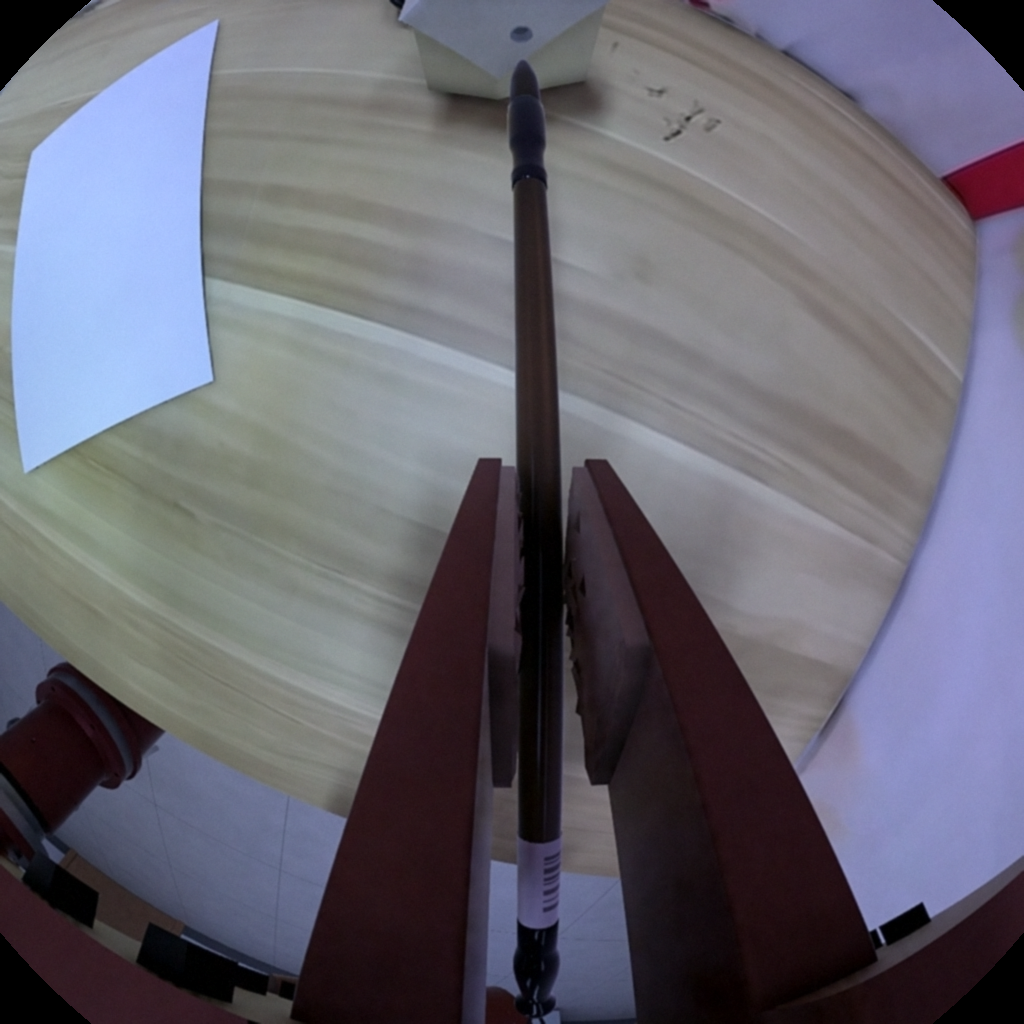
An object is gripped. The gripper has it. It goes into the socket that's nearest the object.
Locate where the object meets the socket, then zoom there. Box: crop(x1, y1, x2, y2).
crop(460, 0, 580, 120)
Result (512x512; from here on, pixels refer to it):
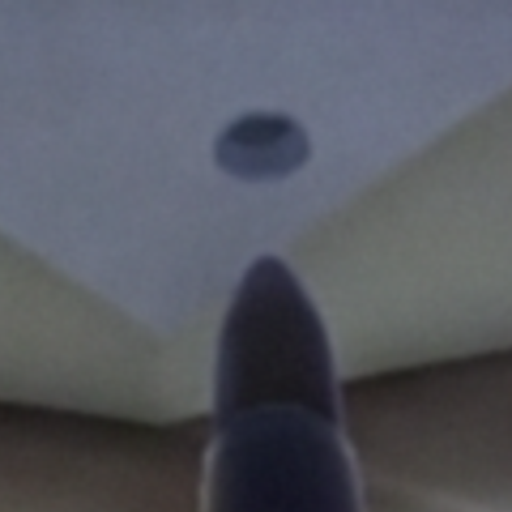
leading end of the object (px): (268, 254)
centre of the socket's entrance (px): (261, 146)
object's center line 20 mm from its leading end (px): (274, 360)
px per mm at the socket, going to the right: 11.4
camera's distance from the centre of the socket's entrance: 20.5 cm
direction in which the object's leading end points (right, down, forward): [-0.01, -0.99, 0.14]
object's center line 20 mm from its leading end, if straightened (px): (286, 363)
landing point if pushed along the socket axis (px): (244, 122)
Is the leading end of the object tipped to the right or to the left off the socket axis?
right
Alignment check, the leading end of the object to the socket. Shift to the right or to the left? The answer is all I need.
right
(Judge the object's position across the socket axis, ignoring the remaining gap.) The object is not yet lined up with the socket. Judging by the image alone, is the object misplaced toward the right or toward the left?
Toward the left
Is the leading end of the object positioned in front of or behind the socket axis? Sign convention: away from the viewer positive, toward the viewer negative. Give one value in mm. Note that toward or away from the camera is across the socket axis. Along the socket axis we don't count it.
-3
